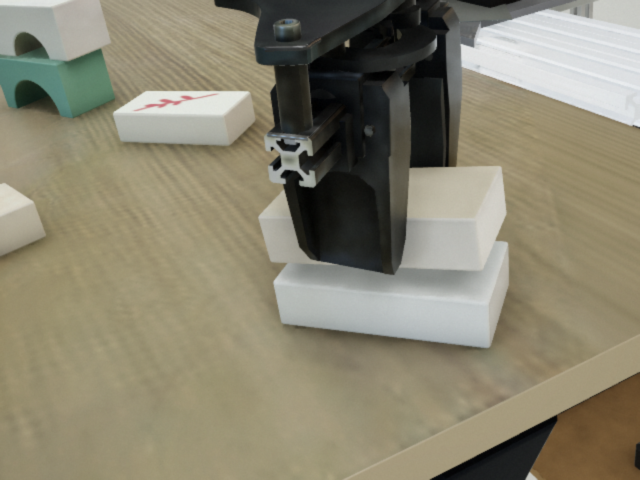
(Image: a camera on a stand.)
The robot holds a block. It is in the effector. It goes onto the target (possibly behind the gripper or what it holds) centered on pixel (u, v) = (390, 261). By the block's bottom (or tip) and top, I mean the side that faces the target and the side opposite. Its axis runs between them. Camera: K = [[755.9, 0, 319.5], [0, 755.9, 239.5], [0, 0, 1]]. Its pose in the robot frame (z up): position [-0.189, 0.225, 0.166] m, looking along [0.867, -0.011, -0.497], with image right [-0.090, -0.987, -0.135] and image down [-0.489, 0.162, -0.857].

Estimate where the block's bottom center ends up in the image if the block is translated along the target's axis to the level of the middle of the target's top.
[389, 260]

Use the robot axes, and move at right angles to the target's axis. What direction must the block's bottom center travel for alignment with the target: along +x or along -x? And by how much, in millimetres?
0.5 mm -x

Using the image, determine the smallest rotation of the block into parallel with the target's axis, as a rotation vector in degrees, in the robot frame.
[4, -2, 0]

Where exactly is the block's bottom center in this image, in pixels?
[387, 239]

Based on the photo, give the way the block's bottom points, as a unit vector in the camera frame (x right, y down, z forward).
[0.21, 0.86, 0.46]

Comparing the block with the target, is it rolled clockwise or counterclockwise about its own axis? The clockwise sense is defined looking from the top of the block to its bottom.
Clockwise

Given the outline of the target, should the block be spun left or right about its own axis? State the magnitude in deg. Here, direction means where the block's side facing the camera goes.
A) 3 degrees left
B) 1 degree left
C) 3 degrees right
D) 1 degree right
C

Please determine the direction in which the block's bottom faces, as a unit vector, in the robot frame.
[-0.04, -0.07, -1.00]

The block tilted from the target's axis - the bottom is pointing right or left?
Right

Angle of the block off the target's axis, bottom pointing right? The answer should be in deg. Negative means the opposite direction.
+4

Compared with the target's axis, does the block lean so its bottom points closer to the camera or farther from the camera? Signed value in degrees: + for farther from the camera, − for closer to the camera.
-2

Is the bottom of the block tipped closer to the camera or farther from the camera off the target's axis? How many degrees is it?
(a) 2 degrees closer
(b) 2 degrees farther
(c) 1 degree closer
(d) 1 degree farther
a

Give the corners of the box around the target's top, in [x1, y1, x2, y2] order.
[271, 227, 509, 303]

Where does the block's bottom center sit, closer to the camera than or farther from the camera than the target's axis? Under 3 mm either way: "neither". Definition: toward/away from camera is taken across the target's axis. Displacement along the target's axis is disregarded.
neither

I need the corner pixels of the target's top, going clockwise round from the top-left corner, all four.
[311, 227], [509, 240], [490, 303], [271, 282]

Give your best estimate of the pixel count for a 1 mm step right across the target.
3.6
